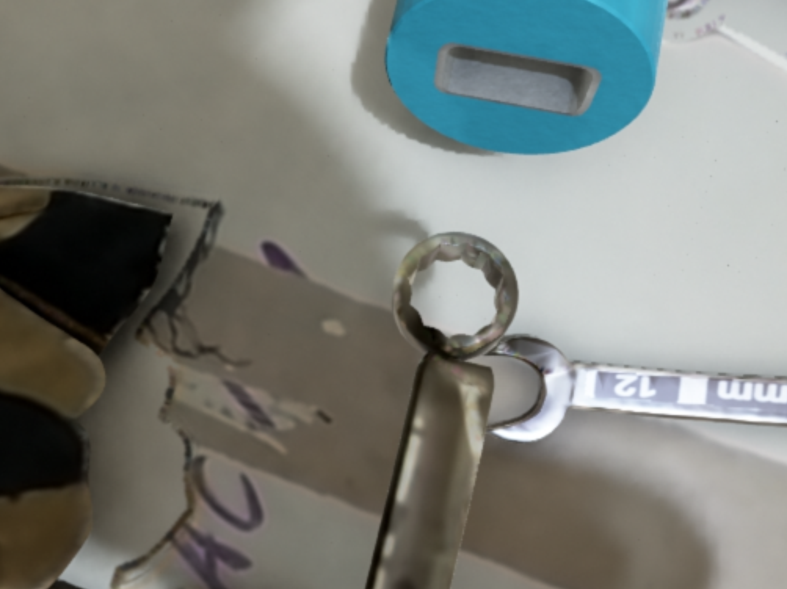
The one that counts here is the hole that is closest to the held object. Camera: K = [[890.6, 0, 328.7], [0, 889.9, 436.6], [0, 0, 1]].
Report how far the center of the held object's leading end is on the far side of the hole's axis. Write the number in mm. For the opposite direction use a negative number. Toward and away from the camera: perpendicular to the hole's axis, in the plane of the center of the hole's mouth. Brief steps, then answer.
Leading end at (465, 238), hole at (514, 80)
Gap along the axis ≈ 34.6 mm
Pushed straight in, it lands at (499, 71)
Its miss has a component of 6.7 px towards the camera
Scale that way ≈ 3.4 px/mm
Offset = 6.7 / 3.4 = 2.0 mm
=> -2.0

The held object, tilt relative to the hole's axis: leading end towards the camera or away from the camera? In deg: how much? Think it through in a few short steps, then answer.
If it were straight, the held object would be seen about 63° from end-on
It's seen about 68° from end-on
Its back end leans 68 - 63 = 5° away from the camera, so its leading end points towards the camera
=> 5 degrees towards
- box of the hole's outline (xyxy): [439, 44, 596, 114]
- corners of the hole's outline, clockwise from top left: (447, 44), (596, 70), (577, 114), (439, 90)
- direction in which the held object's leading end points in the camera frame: [0.22, -0.97, 0.14]
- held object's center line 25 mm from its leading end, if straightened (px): (439, 368)
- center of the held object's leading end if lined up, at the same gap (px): (482, 246)
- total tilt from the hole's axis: 4 degrees
